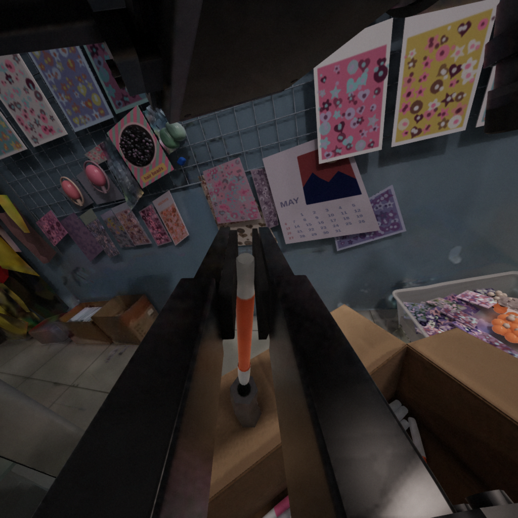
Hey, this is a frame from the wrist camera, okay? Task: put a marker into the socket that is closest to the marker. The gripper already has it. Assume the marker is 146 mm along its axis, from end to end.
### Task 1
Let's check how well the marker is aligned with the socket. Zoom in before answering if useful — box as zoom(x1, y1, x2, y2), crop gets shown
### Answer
zoom(190, 330, 290, 430)
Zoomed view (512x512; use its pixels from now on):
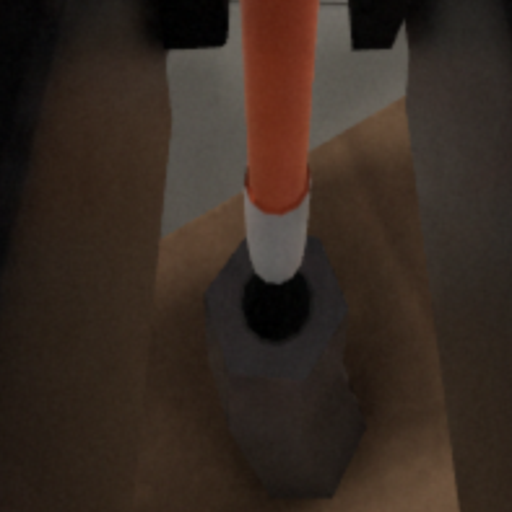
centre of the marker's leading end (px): (276, 256)
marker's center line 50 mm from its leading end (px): (278, 153)
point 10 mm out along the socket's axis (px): (277, 277)
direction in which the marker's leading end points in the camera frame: [-0.06, 0.73, 0.68]
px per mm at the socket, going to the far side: 6.1
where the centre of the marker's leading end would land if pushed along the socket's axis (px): (274, 316)
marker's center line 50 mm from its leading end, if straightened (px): (282, 95)
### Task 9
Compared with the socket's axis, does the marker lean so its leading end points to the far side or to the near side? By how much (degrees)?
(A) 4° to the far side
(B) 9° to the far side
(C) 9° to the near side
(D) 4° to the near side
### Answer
B
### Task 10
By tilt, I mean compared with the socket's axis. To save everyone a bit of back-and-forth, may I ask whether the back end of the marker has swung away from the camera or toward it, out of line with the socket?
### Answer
Toward
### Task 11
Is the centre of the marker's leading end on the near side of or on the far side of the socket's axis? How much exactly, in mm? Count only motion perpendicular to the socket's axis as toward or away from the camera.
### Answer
near side, 3 mm
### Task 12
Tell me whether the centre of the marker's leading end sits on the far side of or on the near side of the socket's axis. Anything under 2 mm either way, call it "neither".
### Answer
near side
